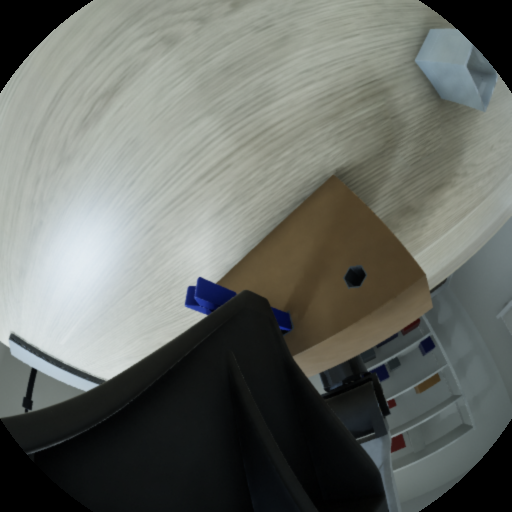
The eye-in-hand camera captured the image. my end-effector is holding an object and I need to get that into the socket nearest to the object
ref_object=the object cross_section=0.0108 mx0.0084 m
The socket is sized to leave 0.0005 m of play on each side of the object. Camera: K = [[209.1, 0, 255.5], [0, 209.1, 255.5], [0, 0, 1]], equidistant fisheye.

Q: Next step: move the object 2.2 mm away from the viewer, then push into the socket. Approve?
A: No. Twist the object 9° anticlockwise, as seen from its rear end. Then make that move, and guide it straight in.
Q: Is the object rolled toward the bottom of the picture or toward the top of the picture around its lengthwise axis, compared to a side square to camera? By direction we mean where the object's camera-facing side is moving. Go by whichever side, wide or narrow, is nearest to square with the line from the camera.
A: Up
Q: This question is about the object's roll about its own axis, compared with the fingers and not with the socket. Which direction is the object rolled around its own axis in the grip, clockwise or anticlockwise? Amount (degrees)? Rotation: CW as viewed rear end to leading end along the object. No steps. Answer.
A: Clockwise, 10°
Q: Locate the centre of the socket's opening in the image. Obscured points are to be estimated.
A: (280, 325)
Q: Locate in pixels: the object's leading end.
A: (281, 325)
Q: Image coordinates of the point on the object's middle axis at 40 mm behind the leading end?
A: (203, 296)
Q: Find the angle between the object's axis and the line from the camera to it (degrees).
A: 43°
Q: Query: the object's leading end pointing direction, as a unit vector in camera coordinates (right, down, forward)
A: [0.73, 0.43, 0.53]
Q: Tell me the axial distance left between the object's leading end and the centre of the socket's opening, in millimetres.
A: 1.9 mm
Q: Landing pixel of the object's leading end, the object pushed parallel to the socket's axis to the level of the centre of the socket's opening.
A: (284, 326)
